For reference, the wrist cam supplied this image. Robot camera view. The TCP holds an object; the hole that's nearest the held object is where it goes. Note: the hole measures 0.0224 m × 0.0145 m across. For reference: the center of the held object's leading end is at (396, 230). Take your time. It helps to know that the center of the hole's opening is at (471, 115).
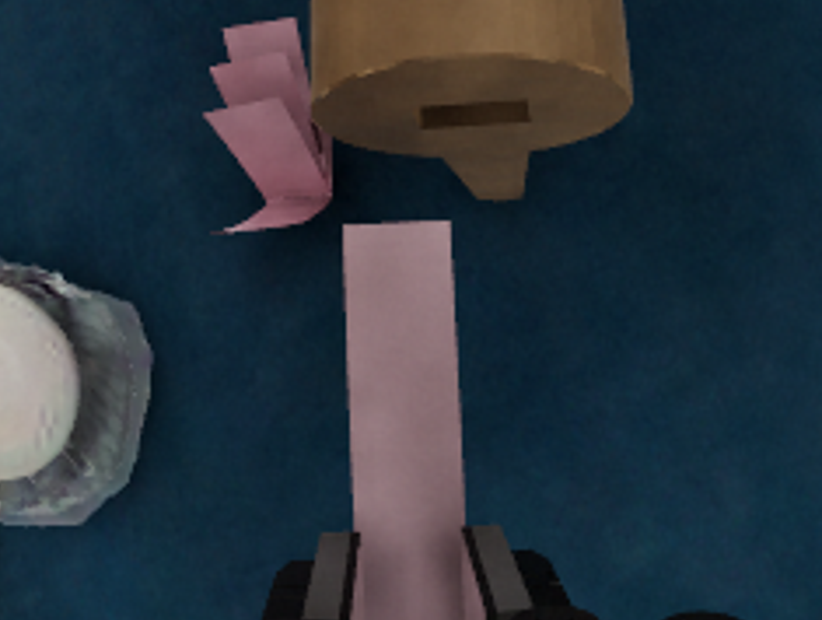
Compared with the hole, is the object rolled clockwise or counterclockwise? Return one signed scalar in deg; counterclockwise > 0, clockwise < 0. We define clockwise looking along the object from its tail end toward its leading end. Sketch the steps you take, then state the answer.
Across its leading end, its midline runs from (345, 233) to (448, 228)
Matched to the hole, that would run from (346, 235) to (447, 226)
So it's rolled about 10° clockwise
So: -10

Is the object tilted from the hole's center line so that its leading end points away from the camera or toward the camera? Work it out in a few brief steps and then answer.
If it were straight, the object would be seen about 79° from end-on
It's seen about 75° from end-on
Its tail end leans 79 - 75 = 4° toward the camera, so its leading end points away from the camera
So: away

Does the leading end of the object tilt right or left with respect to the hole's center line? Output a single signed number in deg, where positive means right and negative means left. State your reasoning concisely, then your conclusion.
Leading end at (396, 230)
50 mm back along its center line: (409, 509)
If it were straight, that would be at (404, 508)
The difference has a component of 5.6 px right
At about 5.66 px/mm, that's 5.6 / 5.66 = 1.0 mm
Its tail end leans asin(1.0 / 50) = 1° that way, so its leading end points left
So: -1

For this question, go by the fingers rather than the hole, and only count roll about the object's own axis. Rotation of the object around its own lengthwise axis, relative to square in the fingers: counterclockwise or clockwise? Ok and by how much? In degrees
1° counterclockwise
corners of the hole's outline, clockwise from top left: (409, 108), (527, 99), (530, 122), (421, 129)
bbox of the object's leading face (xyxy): [343, 220, 449, 240]
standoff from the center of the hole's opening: 24.5 mm
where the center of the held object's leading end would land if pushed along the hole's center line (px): (393, 102)
